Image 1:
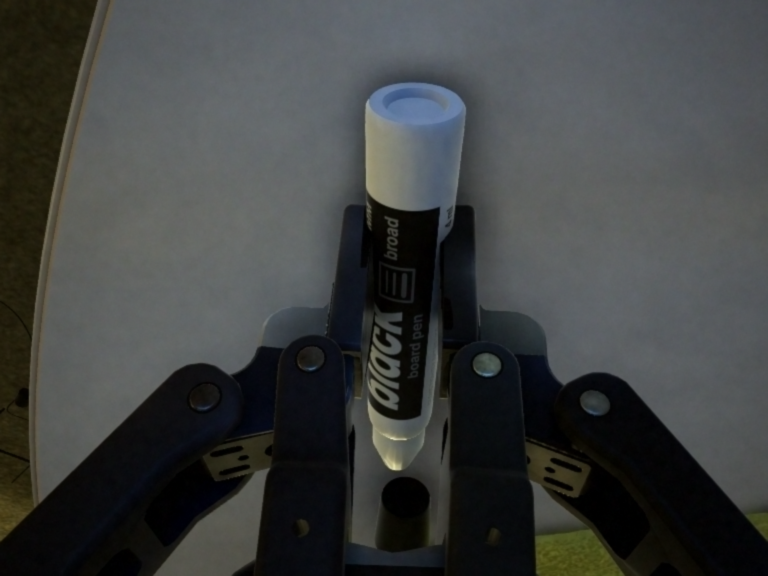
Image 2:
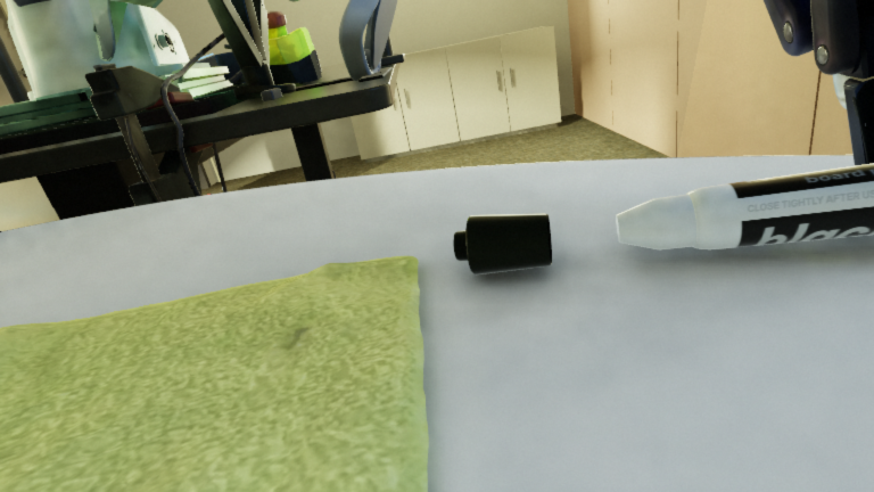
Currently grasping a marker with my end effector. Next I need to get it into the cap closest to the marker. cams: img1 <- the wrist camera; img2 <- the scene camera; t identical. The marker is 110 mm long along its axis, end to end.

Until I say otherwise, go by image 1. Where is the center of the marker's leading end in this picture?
(397, 458)

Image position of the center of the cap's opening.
(405, 497)

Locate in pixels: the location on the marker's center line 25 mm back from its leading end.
(400, 402)

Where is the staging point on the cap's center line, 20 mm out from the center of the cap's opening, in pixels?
(409, 456)

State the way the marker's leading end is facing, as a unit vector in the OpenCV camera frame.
[-0.02, 0.76, 0.65]

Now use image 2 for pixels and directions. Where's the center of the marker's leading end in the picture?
(617, 228)

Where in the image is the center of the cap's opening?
(548, 239)

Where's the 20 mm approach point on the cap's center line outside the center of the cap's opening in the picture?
(622, 234)

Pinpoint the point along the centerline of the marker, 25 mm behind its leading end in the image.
(715, 217)

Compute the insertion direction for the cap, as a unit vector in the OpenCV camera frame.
[-0.96, 0.07, 0.28]

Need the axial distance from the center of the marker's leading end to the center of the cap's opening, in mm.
19.2

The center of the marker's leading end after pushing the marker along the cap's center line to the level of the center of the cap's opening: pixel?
(549, 233)

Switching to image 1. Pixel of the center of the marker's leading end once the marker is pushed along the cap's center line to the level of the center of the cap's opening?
(394, 497)

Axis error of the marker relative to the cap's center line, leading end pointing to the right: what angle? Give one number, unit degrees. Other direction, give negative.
0.5

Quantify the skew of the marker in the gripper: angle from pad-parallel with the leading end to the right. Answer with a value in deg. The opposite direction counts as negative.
-0.3

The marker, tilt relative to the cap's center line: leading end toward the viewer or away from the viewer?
away

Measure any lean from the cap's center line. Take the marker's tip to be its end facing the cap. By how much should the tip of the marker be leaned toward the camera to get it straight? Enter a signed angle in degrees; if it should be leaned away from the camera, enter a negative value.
2.5°

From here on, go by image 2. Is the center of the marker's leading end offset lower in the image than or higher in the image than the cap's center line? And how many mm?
1.7 mm higher

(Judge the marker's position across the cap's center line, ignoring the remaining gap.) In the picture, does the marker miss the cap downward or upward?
It misses upward in the picture.
